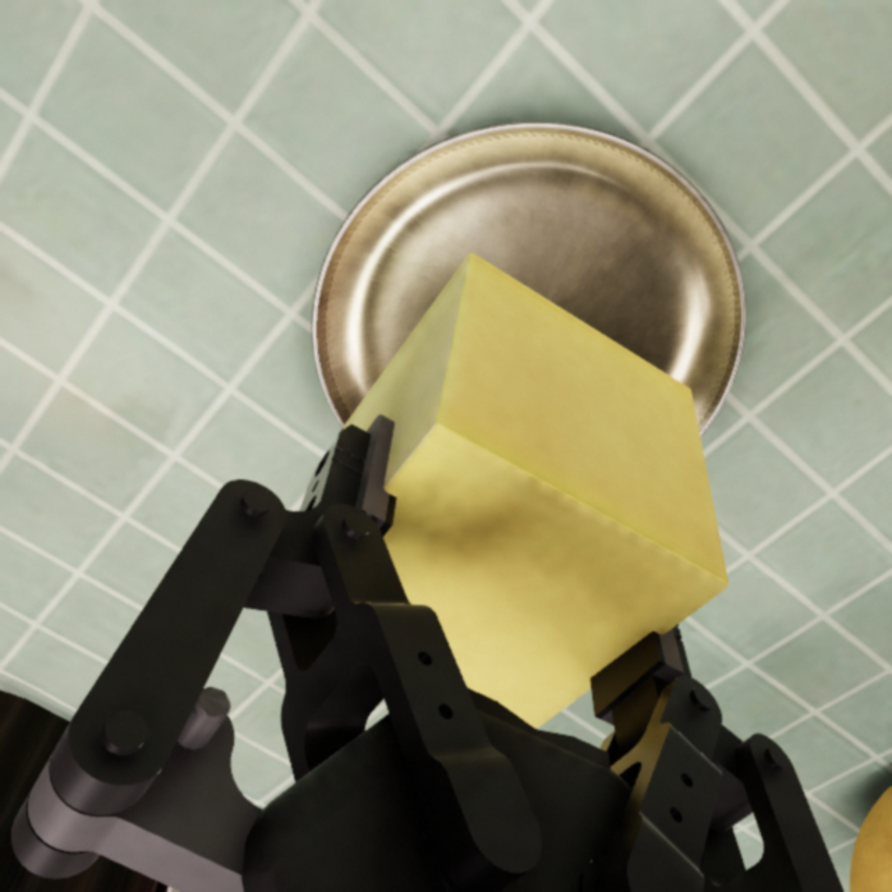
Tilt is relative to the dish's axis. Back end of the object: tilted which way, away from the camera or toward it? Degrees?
Away from the camera, 7°
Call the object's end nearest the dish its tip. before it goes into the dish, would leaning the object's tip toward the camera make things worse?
yes
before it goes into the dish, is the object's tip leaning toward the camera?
yes
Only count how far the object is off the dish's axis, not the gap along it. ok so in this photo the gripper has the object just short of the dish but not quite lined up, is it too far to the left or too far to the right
too far to the left
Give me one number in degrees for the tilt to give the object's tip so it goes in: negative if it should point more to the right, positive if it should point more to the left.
+5°
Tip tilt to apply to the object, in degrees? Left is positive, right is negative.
+5°
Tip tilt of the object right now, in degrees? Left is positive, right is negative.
-5°
